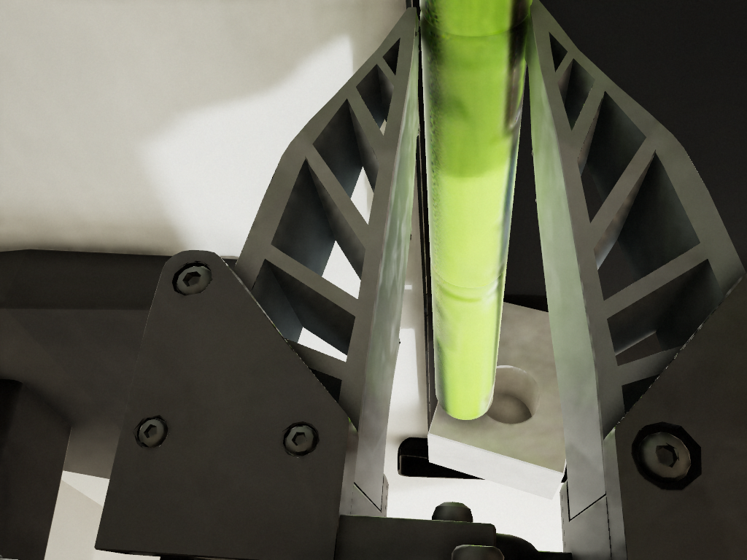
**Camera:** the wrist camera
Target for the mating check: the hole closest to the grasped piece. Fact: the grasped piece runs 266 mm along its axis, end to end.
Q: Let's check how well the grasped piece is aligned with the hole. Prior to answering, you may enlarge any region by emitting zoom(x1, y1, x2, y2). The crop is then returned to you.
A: zoom(340, 240, 600, 500)
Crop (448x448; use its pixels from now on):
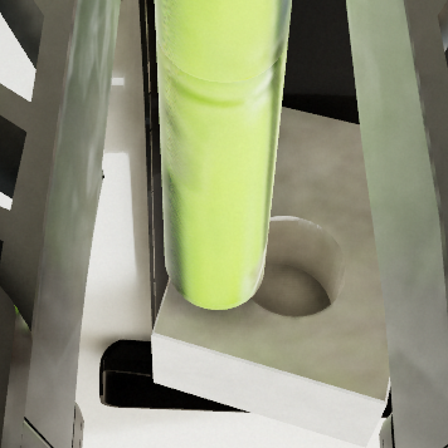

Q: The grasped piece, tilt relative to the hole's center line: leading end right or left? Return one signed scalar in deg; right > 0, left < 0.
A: +1

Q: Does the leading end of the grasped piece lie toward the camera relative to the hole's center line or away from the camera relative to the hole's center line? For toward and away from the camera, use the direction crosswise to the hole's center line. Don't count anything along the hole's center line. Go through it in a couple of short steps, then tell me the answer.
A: Leading end at (215, 268), hole at (289, 265)
Gap along the axis ≈ 3.2 mm
Pushed straight in, it lands at (215, 275)
Its miss has a component of 22.6 px toward the camera
Scale that way ≈ 4.67 px/mm
Offset = 22.6 / 4.67 = 4.8 mm
=> toward

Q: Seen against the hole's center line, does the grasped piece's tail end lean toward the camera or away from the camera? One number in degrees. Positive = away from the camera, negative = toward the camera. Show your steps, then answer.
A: If it were straight, the grasped piece would be seen about 25° from end-on
It's seen about 29° from end-on
Its tail end leans 29 - 25 = 4° away from the camera, so its leading end points toward the camera
=> +4
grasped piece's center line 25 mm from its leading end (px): (218, 200)
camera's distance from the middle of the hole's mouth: 22.7 cm
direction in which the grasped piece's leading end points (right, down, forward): [0.09, 0.63, 0.77]
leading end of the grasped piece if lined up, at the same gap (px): (290, 258)
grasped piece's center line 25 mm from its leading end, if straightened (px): (219, 209)
